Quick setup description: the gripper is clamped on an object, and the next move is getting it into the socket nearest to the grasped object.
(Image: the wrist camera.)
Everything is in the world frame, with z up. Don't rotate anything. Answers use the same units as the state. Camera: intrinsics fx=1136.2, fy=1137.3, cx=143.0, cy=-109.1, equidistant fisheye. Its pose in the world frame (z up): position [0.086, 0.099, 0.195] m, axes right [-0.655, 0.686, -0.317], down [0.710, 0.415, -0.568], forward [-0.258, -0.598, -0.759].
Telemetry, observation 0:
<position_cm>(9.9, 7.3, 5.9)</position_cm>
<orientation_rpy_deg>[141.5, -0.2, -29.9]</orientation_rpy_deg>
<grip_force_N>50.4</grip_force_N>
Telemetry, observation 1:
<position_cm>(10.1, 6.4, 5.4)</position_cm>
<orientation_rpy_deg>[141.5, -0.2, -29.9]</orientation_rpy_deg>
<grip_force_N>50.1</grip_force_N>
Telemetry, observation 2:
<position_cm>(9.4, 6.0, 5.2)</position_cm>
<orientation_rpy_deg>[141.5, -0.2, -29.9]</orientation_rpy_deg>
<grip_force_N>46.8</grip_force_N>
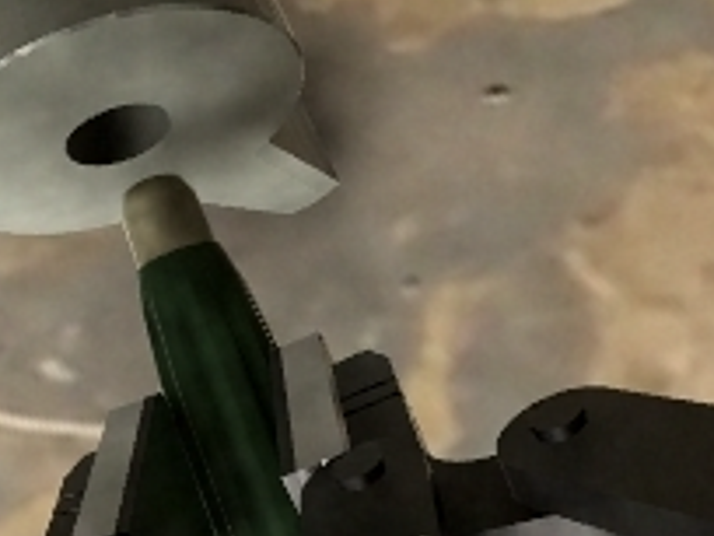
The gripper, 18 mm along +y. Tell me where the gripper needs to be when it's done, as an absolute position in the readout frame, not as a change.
(9.4, 7.8, 5.2)
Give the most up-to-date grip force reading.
46.8 N
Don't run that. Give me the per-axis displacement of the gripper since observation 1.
(-0.7, -0.4, -0.2)
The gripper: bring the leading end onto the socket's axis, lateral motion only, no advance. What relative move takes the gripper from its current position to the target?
(0.1, -0.1, 0.2)
